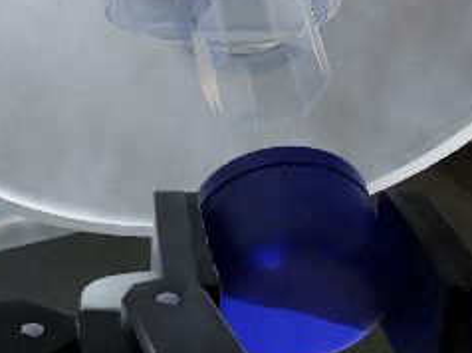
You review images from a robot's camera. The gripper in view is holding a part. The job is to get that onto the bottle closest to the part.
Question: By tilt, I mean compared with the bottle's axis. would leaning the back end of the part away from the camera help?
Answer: yes
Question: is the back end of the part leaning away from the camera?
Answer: no
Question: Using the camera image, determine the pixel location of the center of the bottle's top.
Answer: (267, 84)
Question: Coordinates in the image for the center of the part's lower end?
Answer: (279, 213)
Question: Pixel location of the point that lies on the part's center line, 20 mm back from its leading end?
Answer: (297, 301)
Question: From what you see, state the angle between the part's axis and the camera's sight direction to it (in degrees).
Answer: 45.7 deg
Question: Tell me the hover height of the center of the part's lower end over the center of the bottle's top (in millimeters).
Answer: 32.1 mm
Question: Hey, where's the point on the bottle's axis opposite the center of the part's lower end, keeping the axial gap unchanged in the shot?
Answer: (296, 212)
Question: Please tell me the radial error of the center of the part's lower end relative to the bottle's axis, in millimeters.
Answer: 3.0 mm
